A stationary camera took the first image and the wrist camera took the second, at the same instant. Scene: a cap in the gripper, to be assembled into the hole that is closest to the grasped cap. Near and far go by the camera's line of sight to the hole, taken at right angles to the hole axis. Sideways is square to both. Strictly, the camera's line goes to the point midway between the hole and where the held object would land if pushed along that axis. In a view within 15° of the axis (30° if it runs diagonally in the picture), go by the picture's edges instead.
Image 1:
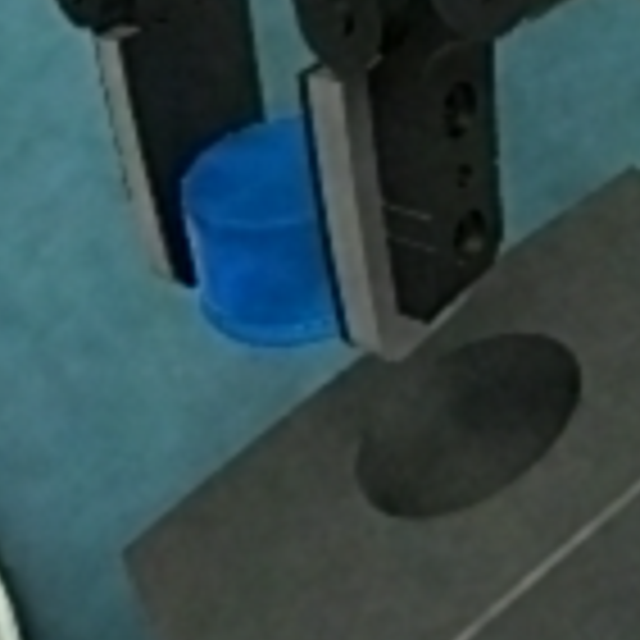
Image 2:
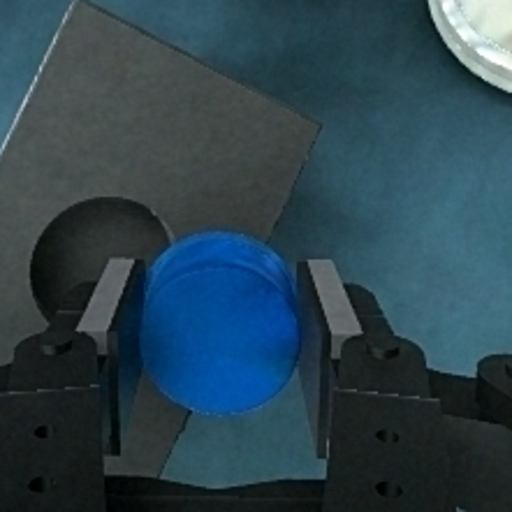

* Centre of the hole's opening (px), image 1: [464, 418]
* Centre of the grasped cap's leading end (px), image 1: [310, 278]
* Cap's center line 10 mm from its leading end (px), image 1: [298, 212]
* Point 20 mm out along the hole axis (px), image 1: [396, 298]
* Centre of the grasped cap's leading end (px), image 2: [220, 305]
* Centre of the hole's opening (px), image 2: [107, 272]
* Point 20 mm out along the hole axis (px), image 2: [120, 294]
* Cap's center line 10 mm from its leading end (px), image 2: [220, 326]
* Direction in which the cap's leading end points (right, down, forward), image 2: [0.02, -0.24, 0.97]
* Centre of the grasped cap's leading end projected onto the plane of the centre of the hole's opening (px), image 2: [196, 282]
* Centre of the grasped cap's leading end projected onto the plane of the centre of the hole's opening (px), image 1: [377, 390]
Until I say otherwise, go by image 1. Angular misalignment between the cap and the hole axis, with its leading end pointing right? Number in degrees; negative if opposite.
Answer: -16
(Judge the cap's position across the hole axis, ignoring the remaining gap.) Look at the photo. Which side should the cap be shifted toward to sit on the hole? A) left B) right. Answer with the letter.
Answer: B
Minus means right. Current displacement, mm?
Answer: 8.4 mm
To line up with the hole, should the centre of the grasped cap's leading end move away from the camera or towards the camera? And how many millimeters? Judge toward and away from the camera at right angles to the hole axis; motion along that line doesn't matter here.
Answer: 19.2 mm towards
